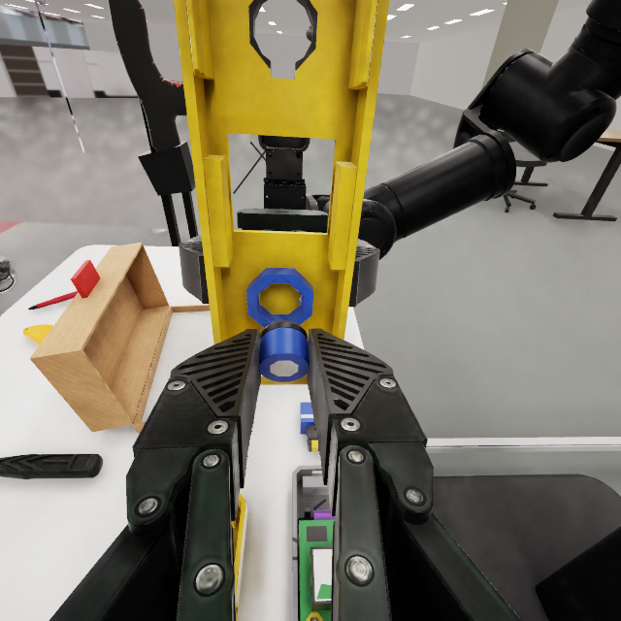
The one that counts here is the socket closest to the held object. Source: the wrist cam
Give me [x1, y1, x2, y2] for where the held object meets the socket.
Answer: [200, 250, 330, 380]
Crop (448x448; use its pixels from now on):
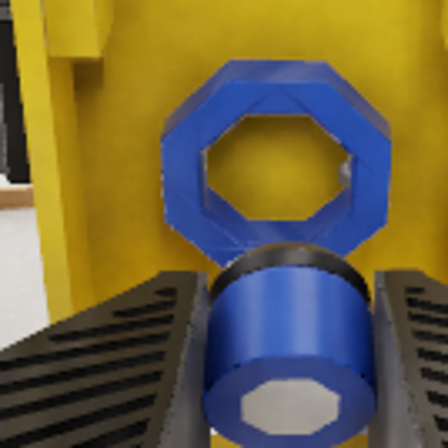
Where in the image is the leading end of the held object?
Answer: [289, 288]
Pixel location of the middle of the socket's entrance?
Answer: [276, 184]
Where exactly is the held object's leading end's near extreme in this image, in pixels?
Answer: [290, 236]
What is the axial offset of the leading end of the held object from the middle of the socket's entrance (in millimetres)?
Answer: 29.5 mm
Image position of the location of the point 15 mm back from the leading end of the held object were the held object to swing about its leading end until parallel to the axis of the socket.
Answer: [289, 357]
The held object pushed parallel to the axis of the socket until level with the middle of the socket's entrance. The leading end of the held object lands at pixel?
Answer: [288, 180]
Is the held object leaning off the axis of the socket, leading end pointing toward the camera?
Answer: yes
